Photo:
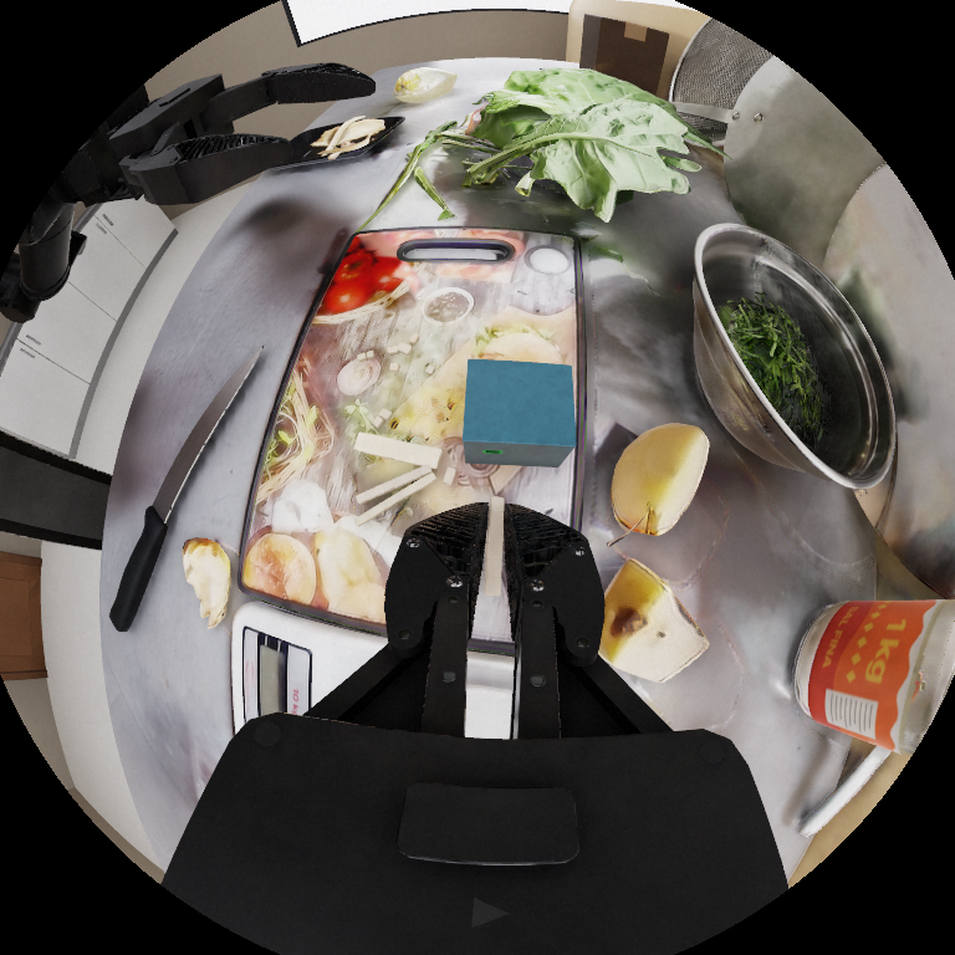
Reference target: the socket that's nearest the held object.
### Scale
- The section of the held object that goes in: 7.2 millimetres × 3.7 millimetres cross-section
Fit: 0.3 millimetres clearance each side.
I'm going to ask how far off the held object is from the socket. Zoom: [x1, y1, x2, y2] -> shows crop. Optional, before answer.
[400, 420, 580, 600]
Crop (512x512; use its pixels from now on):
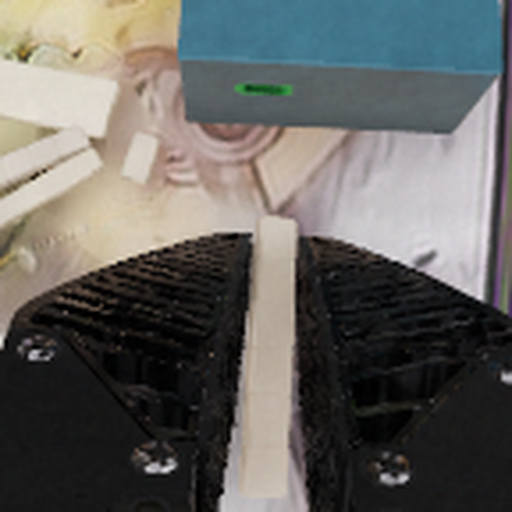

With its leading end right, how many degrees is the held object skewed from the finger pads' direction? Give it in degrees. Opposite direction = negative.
0

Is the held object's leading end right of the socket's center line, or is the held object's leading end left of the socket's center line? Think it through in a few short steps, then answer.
Leading end at [276, 218], socket at [264, 89]
Gap along the axis ≈ 22.5 mm
Pushed straight in, it lands at [280, 89]
Its miss has a component of 16.5 px right
Scale that way ≈ 5.84 px/mm
Offset = 16.5 / 5.84 = 2.8 mm
So: right

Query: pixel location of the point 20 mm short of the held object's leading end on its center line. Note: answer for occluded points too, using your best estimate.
[270, 338]

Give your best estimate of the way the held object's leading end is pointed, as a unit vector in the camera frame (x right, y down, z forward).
[0.06, -0.97, 0.25]

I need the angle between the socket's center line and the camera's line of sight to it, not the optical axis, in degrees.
72
